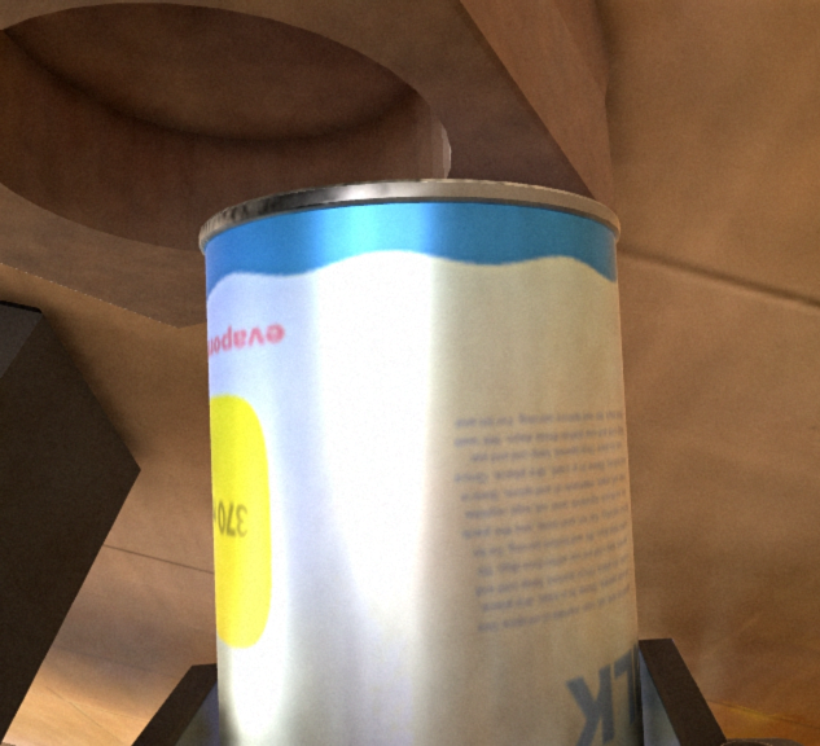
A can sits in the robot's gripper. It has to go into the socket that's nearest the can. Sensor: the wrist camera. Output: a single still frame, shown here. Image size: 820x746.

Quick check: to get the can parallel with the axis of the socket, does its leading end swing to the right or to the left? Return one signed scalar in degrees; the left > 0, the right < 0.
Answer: -2

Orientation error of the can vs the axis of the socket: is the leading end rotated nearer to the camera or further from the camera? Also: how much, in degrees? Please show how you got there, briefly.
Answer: If it were straight, the can would be seen about 65° from end-on
It's seen about 77° from end-on
Its rear end leans 77 - 65 = 12° further from the camera, so its leading end points nearer to the camera
Answer: 12 deg nearer

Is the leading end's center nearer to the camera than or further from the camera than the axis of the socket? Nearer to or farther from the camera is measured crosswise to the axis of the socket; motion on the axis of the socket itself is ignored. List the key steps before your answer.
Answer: Leading end at (414, 237), socket at (220, 162)
Gap along the axis ≈ 7.9 mm
Pushed straight in, it lands at (413, 198)
Its miss has a component of 26.8 px further from the camera
Scale that way ≈ 2.78 px/mm
Offset = 26.8 / 2.78 = 9.6 mm
Answer: further

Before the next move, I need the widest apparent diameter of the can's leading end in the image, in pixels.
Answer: 420

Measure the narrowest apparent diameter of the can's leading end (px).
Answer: 95

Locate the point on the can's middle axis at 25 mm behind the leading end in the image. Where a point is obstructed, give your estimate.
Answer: (420, 374)

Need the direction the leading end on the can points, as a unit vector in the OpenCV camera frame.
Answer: [-0.05, -1.00, 0.05]

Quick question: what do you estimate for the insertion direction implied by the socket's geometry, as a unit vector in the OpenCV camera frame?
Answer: [-0.06, -0.96, 0.26]

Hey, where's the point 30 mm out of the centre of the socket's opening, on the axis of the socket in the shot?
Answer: (214, 334)

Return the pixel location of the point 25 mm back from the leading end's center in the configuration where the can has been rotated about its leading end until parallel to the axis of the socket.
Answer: (419, 369)
